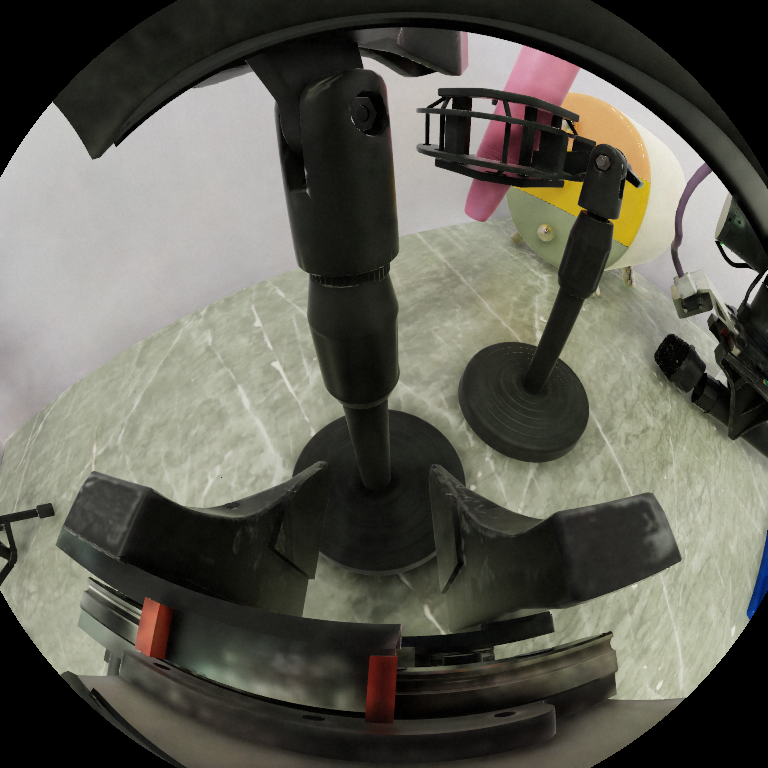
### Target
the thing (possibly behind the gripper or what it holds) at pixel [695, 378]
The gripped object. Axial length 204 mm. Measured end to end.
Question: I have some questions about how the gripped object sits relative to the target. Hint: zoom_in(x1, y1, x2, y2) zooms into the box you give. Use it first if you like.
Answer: zoom_in(640, 330, 740, 430)
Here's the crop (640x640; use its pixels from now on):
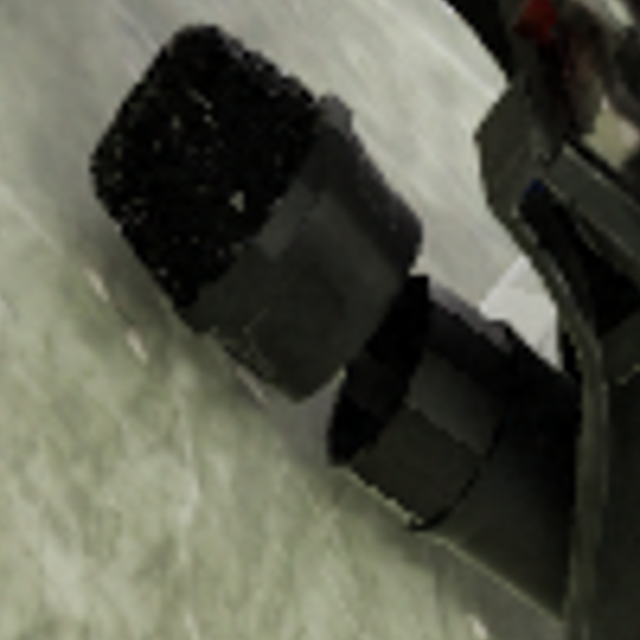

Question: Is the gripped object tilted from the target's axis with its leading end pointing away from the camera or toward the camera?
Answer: toward
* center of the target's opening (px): (355, 311)
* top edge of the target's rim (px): (419, 221)
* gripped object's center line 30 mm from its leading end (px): (493, 449)
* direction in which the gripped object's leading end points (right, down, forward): [-0.72, -0.45, 0.53]
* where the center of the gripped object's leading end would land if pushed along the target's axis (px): (342, 331)
